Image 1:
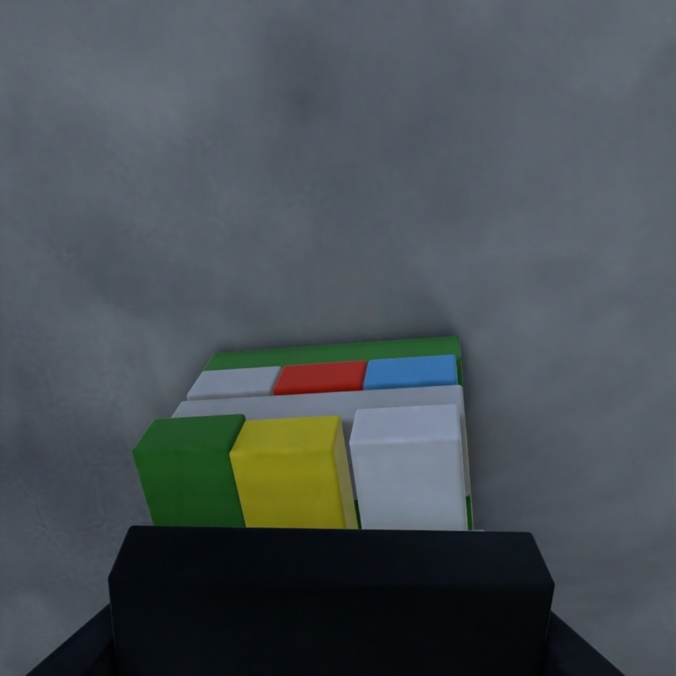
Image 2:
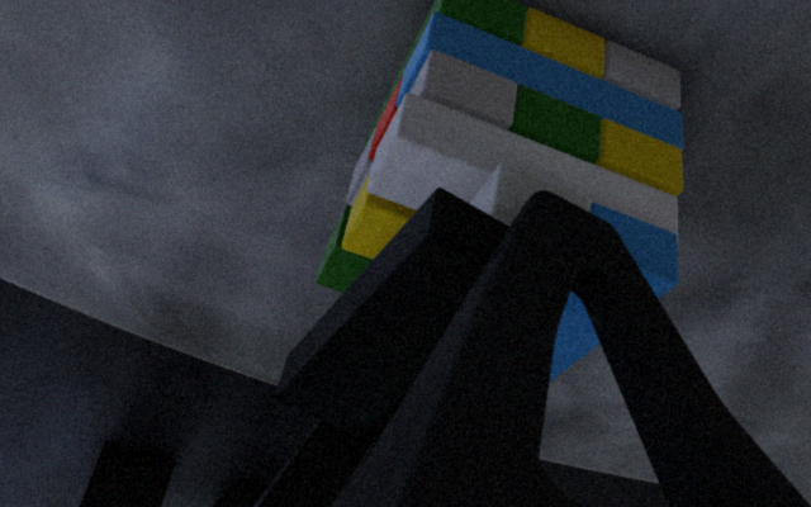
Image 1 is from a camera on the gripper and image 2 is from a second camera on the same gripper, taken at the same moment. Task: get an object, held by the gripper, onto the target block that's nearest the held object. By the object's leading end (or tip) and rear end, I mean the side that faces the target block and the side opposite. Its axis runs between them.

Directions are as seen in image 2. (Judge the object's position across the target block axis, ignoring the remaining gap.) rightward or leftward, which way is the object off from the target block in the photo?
rightward
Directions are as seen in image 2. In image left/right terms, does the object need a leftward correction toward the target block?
Yes
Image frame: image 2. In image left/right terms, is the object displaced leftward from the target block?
No
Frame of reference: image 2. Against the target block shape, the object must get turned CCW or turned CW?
CCW
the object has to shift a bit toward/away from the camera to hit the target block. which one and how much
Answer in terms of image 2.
away, 8.6 mm
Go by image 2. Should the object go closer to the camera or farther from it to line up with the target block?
Farther
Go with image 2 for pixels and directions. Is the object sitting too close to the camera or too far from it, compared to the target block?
Too close
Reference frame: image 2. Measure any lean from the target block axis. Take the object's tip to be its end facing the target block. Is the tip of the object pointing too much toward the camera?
No
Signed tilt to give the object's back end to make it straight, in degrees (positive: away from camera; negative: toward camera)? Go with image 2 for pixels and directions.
+9°
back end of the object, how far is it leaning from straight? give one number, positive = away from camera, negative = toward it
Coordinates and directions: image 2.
-9°
